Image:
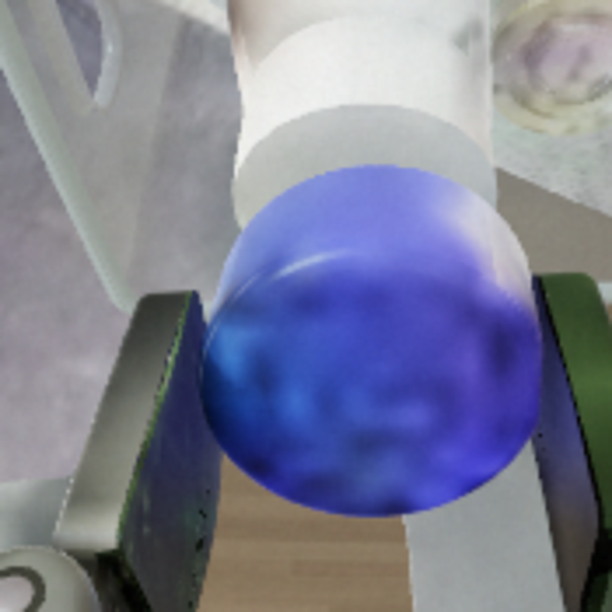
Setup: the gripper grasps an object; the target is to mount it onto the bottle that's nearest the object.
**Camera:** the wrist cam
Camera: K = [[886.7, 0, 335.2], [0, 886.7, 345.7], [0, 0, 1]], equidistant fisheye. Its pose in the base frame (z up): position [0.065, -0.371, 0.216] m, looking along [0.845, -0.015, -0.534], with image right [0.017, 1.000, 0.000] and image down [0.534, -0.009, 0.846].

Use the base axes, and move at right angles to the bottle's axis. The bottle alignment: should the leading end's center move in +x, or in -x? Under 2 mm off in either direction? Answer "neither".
neither
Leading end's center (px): [375, 309]
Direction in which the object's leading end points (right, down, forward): [0.05, -0.64, 0.77]
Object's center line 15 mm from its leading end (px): [373, 392]
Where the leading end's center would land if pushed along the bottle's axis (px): [372, 208]
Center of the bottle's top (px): [366, 206]
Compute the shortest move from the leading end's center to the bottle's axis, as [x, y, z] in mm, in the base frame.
[-0.4, -0.8, 0.0]
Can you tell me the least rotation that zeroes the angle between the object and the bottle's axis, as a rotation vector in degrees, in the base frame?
[-2, 18, 0]
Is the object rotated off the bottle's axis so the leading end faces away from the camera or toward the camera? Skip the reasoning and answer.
Away
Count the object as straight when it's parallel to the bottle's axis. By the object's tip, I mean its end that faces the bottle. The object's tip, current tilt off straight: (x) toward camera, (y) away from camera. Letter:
y
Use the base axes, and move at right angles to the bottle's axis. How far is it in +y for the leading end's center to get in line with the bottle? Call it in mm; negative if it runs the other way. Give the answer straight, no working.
-1
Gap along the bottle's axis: 16 mm
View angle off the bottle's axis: 48.7 degrees
